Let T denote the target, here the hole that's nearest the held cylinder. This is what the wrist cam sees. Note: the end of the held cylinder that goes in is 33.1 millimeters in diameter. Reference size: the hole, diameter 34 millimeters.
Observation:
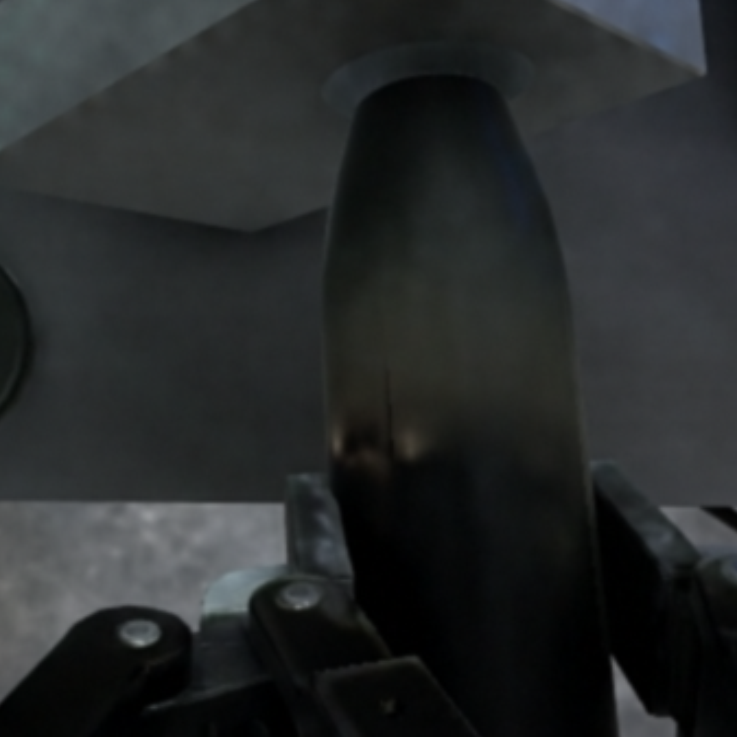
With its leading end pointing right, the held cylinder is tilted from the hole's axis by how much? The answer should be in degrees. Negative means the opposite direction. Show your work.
Leading end at (427, 104)
50 mm back along its center line: (451, 404)
If it were straight, that would be at (448, 408)
The difference has a component of 3.3 px right
At about 6.52 px/mm, that's 3.3 / 6.52 = 0.5 mm
Its back end leans asin(0.5 / 50) = 1° that way, so its leading end points left
So: -1

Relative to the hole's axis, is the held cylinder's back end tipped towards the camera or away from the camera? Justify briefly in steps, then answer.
If it were straight, the held cylinder would be seen about 69° from end-on
It's seen about 64° from end-on
Its back end leans 69 - 64 = 5° towards the camera, so its leading end points away from the camera
So: Towards

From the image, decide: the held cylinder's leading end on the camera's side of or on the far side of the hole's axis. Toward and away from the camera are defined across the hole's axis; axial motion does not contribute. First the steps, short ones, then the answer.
Leading end at (427, 104), hole at (427, 86)
Gap along the axis ≈ 2.2 mm
Pushed straight in, it lands at (426, 91)
Its miss has a component of 4.8 px away from the camera
Scale that way ≈ 2.35 px/mm
Offset = 4.8 / 2.35 = 2.0 mm
So: Far side
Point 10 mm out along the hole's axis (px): (431, 145)
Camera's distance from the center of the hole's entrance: 18.0 cm
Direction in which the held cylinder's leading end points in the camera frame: [-0.04, -0.97, 0.22]
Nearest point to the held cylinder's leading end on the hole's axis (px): (427, 99)
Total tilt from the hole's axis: 5°
